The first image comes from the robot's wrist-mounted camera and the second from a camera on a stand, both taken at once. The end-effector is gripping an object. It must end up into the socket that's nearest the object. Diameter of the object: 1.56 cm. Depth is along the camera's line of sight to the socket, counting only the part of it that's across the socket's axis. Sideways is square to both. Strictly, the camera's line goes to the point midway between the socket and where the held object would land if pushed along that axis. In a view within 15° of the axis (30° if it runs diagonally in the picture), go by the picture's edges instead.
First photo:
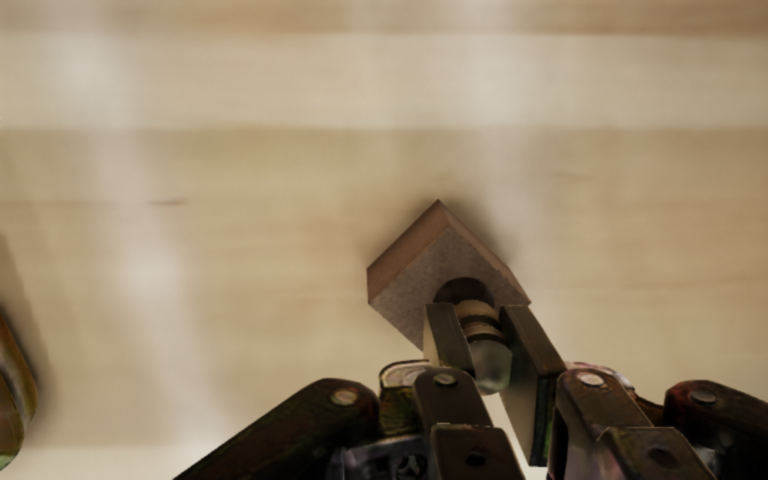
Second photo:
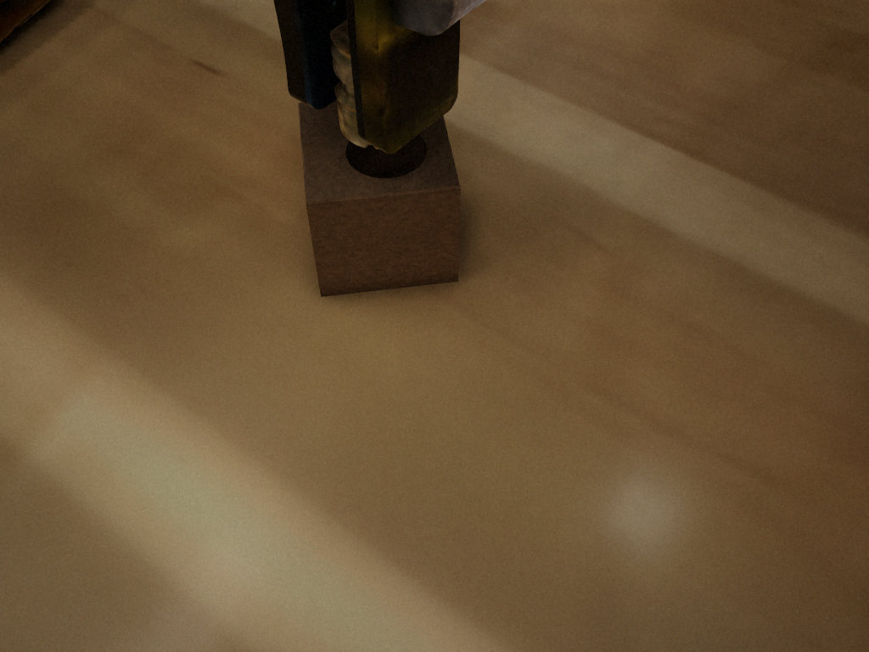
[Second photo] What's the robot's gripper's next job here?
Move the object 0.0011 m to the right and 0.0017 m away from the viewer. Then slide it straight in.
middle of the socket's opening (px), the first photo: (463,306)
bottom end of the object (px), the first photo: (468,325)
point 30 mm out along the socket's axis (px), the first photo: (483,357)
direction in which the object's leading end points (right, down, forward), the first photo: [-0.03, -0.32, 0.95]
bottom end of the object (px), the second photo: (379,126)
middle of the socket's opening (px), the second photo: (386,150)
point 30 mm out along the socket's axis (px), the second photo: (378,21)
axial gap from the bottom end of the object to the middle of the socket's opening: 0.0076 m
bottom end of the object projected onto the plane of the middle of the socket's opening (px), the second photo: (381,156)
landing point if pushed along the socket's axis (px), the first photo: (464,313)
